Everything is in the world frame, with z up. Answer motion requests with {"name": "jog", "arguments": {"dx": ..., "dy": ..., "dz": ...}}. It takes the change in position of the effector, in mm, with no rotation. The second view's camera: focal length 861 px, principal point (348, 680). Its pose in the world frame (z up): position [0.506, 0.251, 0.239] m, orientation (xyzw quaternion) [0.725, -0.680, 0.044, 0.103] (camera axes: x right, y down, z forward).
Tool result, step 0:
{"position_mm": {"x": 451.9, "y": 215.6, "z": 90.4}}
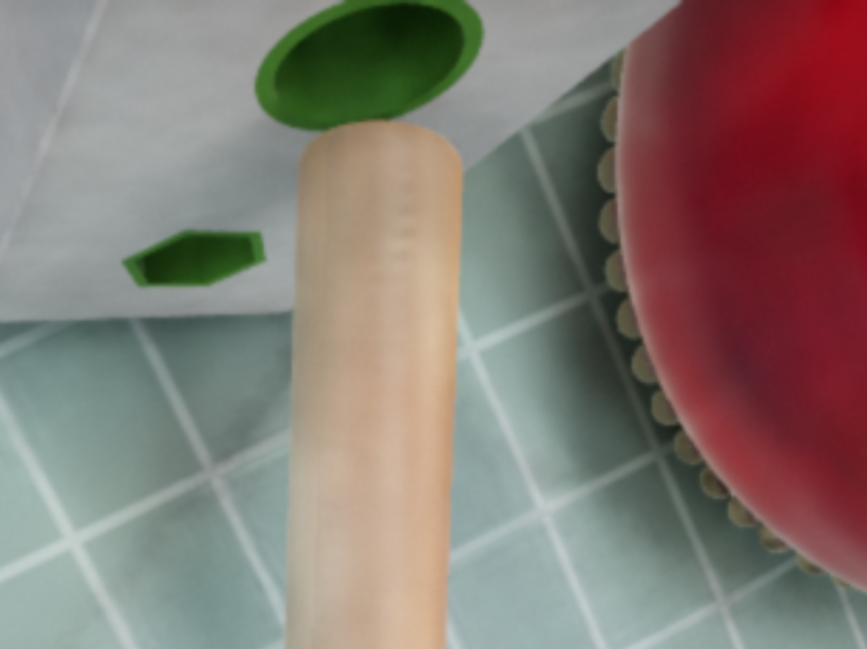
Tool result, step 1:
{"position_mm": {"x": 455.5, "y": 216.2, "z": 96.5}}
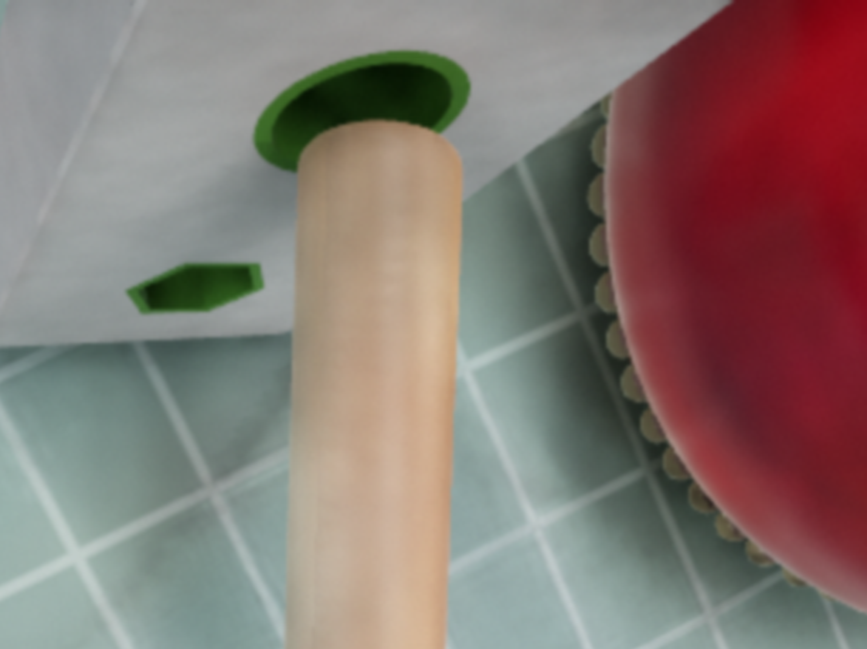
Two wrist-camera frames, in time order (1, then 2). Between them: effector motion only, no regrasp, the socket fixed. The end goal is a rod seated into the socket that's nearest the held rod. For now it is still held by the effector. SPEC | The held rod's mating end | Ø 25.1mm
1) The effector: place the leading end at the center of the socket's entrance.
{"name": "jog", "arguments": {"dx": 3.2, "dy": 3.5, "dz": 1.0}}
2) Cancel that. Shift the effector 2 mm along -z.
{"name": "jog", "arguments": {"dx": 0.0, "dy": 0.0, "dz": -2.0}}
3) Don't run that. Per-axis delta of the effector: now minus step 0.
{"x": 3.6, "y": 0.6, "z": 6.1}
